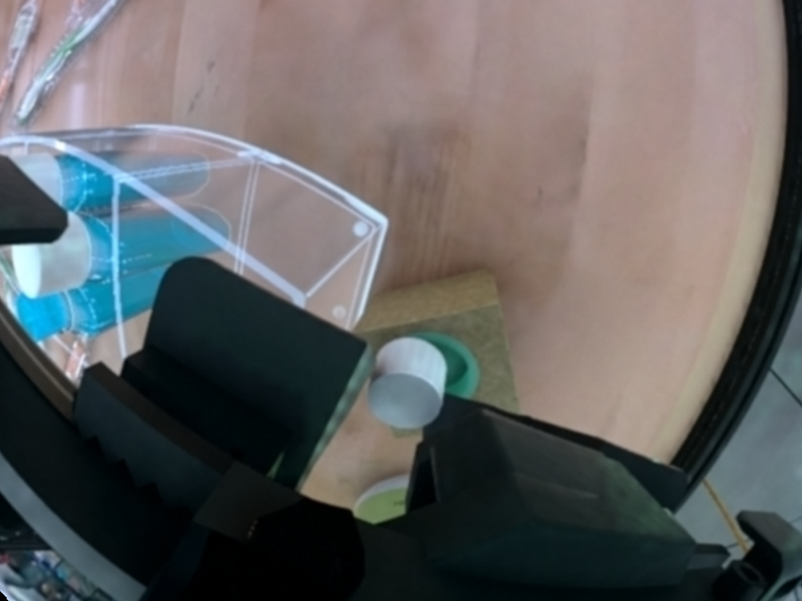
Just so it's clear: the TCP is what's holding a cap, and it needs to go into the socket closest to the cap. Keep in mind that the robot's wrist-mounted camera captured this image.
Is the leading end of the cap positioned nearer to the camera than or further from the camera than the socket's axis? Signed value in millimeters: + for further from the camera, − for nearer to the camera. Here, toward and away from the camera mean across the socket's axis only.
-5.4

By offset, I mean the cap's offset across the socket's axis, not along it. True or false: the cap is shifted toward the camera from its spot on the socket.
True

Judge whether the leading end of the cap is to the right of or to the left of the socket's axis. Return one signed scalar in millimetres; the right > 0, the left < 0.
-6.4

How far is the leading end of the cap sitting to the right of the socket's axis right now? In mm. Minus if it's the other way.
-6.4

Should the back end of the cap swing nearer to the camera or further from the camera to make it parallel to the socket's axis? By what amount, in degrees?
Nearer, 1.3°

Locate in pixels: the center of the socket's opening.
(428, 375)

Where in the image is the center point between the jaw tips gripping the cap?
(403, 384)

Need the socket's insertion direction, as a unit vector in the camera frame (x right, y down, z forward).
[0.14, -0.28, 0.95]

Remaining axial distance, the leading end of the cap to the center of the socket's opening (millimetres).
4.7 mm

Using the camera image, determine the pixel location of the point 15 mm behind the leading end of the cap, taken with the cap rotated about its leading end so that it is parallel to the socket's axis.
(403, 394)

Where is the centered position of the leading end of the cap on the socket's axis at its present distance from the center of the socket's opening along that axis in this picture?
(427, 383)

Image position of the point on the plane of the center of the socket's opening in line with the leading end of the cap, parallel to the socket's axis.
(412, 359)
